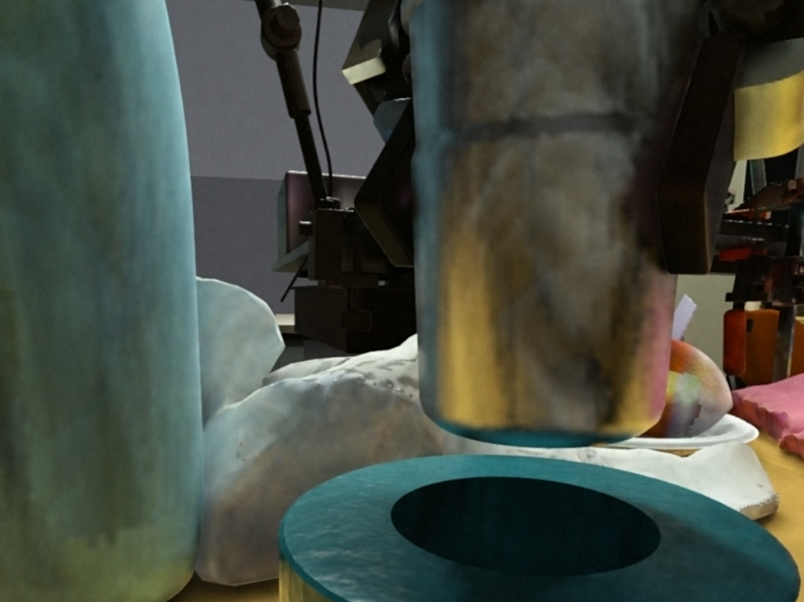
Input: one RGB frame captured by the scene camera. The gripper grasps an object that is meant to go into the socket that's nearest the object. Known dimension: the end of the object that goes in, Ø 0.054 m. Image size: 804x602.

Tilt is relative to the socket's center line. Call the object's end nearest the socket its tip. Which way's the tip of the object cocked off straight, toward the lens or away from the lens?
Away
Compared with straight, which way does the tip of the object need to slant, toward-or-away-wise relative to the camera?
Toward the camera
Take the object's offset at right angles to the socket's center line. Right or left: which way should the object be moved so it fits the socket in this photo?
left
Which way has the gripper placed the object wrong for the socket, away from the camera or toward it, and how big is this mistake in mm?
Away from the camera, 13.8 mm.
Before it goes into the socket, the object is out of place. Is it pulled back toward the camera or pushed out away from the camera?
Pushed out
